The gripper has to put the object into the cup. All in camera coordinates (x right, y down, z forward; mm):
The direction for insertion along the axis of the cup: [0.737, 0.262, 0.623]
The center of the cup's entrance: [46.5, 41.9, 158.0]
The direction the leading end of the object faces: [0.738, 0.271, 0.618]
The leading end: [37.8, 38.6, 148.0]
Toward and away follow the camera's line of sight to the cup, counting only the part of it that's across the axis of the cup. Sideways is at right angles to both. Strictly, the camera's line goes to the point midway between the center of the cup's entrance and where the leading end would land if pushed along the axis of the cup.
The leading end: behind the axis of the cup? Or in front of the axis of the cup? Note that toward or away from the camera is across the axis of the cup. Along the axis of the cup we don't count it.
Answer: In front
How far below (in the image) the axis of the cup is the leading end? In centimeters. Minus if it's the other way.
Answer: 0.03
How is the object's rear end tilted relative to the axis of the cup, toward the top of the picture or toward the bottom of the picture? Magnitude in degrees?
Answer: 1 degree up
